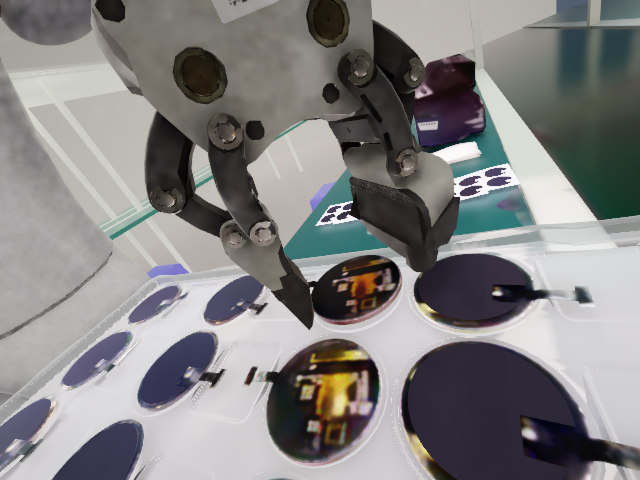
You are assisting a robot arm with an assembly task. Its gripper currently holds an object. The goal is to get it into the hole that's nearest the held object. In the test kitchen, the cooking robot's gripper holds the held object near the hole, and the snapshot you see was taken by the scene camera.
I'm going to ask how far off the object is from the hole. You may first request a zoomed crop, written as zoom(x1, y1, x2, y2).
zoom(260, 210, 450, 400)
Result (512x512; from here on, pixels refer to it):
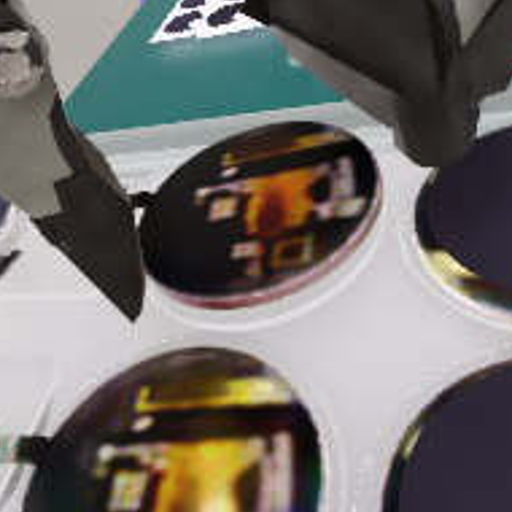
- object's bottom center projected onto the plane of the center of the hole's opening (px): (268, 237)
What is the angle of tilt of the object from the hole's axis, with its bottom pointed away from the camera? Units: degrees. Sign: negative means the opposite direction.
-1
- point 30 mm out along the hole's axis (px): (199, 94)
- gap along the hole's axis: 7 mm
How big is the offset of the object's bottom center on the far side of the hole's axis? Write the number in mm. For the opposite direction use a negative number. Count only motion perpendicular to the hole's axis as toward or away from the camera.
-6
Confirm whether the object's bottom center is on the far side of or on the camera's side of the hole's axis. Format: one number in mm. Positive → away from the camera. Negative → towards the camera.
-6
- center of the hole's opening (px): (255, 220)
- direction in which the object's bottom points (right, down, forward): [0.40, 0.81, 0.43]
